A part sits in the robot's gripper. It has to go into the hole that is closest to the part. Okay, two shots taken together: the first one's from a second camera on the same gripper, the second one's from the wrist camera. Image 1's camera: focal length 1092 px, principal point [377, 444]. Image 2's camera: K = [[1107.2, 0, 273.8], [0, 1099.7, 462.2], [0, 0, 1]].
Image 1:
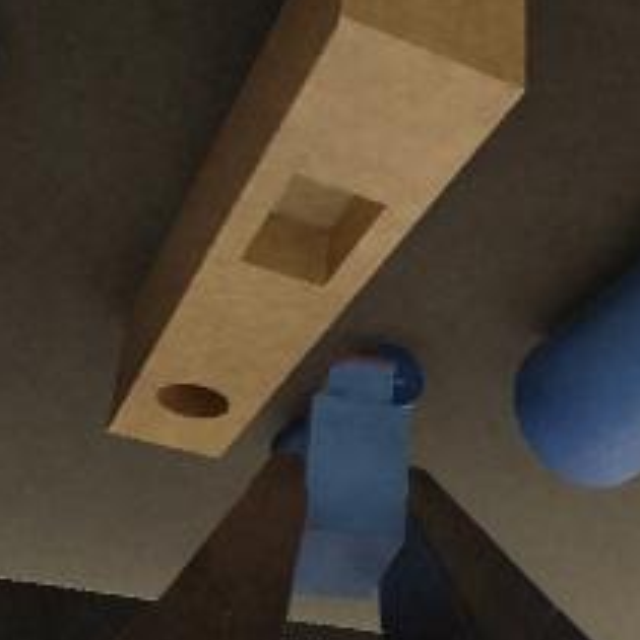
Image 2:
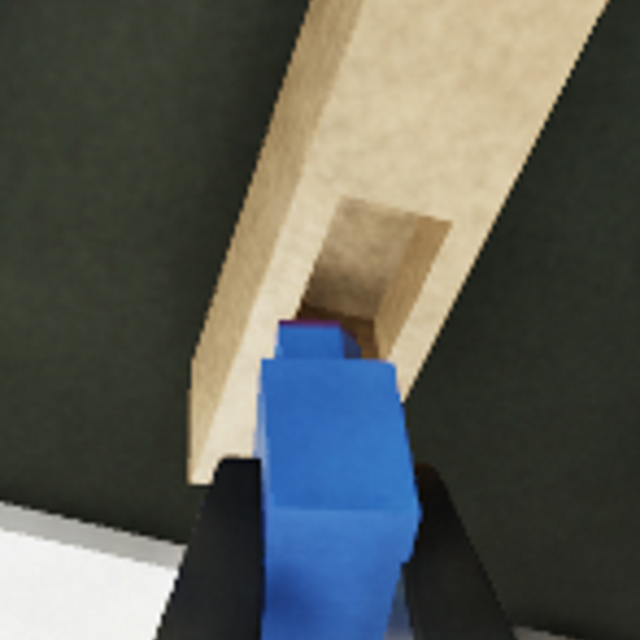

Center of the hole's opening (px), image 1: [309, 234]
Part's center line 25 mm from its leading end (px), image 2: [328, 572]
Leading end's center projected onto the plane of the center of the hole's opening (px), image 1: [362, 256]
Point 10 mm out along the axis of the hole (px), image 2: [372, 338]

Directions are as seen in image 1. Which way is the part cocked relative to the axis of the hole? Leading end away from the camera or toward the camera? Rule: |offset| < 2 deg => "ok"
Away

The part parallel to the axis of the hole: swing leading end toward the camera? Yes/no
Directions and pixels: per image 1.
Yes
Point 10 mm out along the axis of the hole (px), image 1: [303, 292]
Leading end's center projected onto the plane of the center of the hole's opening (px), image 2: [297, 264]
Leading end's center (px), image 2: [310, 382]
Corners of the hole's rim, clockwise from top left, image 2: [341, 193], [453, 222], [383, 370], [281, 348]

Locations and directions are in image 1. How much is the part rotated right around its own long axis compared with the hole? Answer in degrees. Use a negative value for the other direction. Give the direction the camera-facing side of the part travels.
-13
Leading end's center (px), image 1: [352, 387]

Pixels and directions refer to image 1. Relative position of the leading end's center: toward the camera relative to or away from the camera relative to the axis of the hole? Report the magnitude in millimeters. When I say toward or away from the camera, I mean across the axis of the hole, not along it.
Away, 4.0 mm

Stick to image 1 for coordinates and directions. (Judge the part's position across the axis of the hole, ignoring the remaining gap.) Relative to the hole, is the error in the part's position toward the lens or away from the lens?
Away from the lens
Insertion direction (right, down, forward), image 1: [0.06, -0.90, 0.43]
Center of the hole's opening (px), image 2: [363, 288]
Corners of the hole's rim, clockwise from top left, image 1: [293, 172], [387, 205], [324, 287], [238, 261]
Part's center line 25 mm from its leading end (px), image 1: [339, 555]

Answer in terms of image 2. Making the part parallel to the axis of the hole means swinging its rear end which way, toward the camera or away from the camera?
Toward

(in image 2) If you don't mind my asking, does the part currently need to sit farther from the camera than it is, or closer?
farther

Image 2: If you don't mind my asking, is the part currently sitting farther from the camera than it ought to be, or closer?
closer
